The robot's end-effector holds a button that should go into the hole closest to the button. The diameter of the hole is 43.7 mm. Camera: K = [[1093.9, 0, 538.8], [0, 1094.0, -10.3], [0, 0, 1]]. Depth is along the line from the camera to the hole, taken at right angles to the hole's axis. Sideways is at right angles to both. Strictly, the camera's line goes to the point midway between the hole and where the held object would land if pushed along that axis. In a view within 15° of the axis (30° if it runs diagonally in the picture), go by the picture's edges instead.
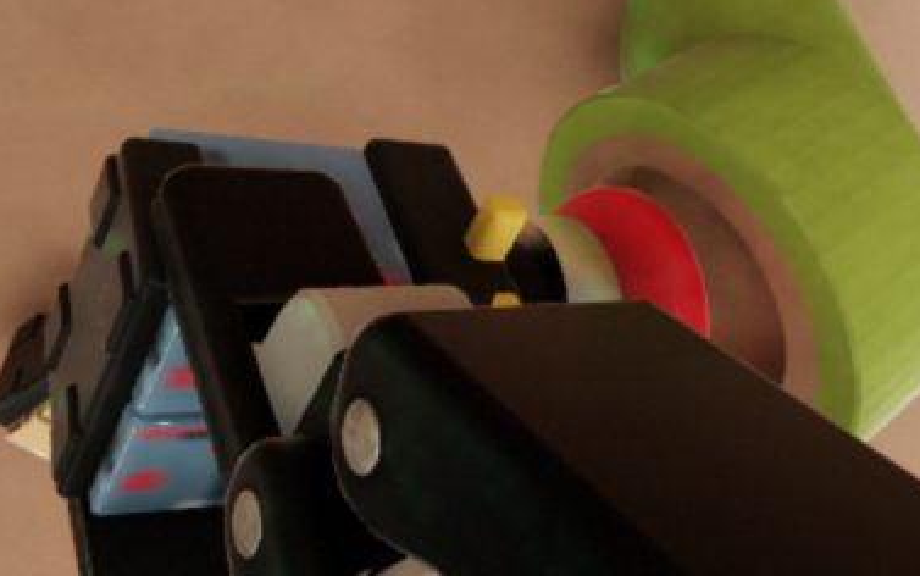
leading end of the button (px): (632, 319)
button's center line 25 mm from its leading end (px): (497, 318)
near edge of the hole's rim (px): (747, 245)
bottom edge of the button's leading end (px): (665, 444)
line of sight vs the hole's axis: 55°
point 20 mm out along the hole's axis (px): (583, 354)
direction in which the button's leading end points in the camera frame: [0.82, 0.17, 0.55]
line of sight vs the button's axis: 50°
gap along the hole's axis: 9.3 mm
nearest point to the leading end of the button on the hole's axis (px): (634, 320)
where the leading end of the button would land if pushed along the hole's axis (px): (672, 292)
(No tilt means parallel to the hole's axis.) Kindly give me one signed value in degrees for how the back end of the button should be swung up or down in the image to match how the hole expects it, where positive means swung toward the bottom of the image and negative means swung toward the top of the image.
+24°
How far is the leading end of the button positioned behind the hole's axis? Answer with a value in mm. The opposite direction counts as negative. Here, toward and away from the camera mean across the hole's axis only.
0.4
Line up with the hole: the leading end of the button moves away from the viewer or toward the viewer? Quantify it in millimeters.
0.4 mm toward
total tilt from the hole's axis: 27°
